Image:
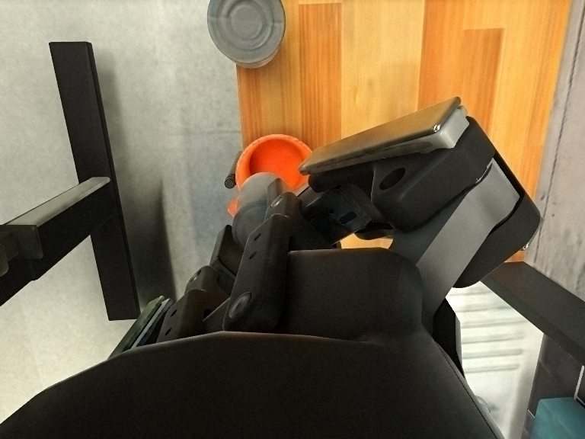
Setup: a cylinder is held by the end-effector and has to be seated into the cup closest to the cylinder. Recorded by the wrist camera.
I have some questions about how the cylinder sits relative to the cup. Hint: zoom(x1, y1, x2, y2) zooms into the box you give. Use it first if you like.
zoom(180, 80, 370, 270)
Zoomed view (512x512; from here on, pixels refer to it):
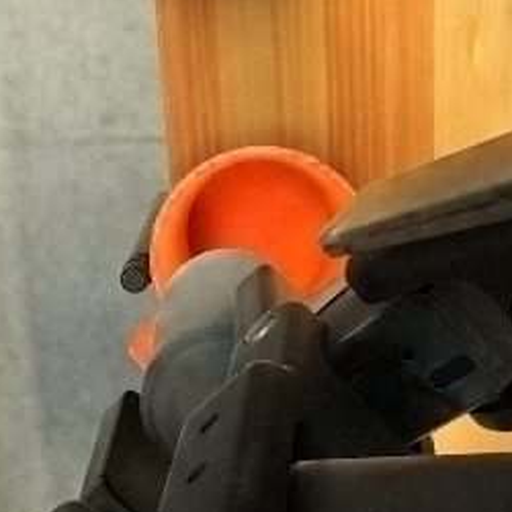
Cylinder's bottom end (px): (228, 314)
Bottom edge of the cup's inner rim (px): (265, 363)
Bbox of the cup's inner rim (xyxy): [157, 155, 369, 362]
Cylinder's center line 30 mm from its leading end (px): (228, 361)
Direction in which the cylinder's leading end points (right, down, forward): [-0.06, -0.34, 0.94]
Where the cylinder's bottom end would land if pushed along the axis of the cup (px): (227, 259)
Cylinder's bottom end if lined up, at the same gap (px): (273, 318)
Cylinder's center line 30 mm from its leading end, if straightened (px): (229, 360)

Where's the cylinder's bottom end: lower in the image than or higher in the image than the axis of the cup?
Higher

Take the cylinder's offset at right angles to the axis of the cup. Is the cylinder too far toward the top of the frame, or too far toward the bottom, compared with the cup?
Too far toward the top
